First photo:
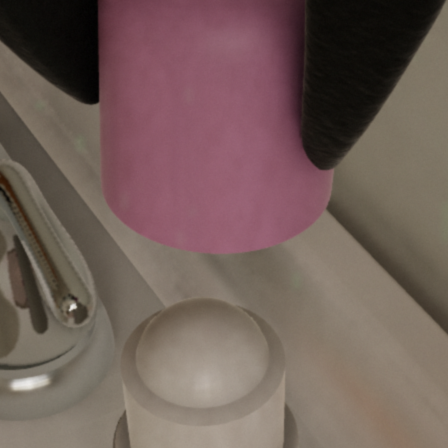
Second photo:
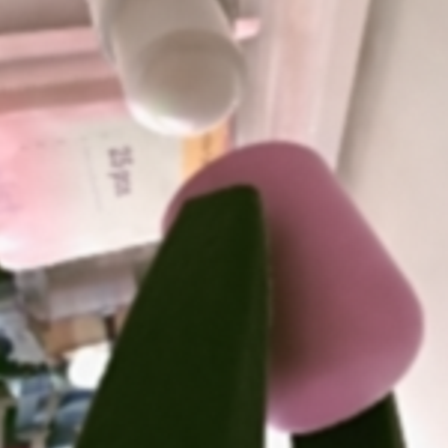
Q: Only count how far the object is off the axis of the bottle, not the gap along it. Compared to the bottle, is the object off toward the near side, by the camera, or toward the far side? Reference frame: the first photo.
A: Toward the far side, 1.1 mm.

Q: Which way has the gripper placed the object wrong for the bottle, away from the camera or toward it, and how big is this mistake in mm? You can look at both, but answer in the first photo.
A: Away from the camera, 1.1 mm.

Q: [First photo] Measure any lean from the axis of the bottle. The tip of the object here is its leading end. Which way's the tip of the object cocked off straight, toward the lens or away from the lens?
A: Toward

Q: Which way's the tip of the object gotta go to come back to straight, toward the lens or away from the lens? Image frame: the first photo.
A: Away

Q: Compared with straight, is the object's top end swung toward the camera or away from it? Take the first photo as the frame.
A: The top end is swung away from the camera.

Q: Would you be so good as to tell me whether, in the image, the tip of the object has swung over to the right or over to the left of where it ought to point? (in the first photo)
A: It has swung 4° over to the left.

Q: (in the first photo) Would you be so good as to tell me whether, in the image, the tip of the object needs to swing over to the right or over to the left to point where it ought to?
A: It needs to swing 4° over to the right.

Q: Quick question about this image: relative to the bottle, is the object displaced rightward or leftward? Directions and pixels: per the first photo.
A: It's displaced rightward.

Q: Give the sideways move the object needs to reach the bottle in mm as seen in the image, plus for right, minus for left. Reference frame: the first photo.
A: -3.6 mm
